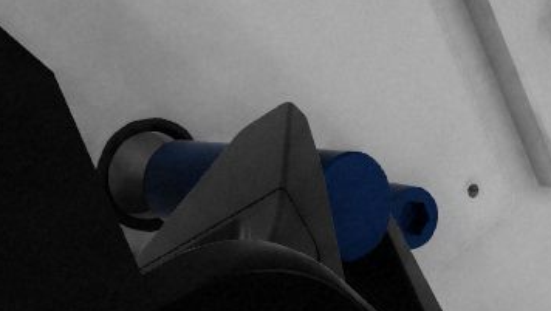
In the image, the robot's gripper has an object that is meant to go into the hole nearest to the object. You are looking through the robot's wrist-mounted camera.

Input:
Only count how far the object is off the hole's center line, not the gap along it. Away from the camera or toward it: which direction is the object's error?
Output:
Away from the camera.

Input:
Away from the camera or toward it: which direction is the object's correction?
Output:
Toward the camera.

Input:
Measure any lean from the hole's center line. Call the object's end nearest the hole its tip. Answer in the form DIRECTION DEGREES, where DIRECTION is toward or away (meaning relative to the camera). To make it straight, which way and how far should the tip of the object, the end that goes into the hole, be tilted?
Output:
away 7

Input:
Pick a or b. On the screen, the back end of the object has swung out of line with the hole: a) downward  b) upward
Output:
b

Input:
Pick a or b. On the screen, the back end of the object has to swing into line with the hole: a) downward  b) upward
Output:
a

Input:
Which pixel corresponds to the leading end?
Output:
(178, 181)

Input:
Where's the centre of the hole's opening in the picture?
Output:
(150, 175)

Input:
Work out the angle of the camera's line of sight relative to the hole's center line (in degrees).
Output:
22°

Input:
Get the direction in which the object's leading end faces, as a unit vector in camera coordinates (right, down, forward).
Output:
[-0.59, 0.00, 0.81]

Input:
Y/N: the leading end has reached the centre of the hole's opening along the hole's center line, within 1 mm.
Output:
no

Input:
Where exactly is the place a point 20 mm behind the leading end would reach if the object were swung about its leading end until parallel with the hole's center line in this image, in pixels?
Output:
(225, 193)

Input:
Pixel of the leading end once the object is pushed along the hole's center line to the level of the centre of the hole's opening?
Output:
(168, 179)

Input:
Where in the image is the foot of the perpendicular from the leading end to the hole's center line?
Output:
(160, 178)

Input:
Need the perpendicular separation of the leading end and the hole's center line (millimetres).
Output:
4 mm
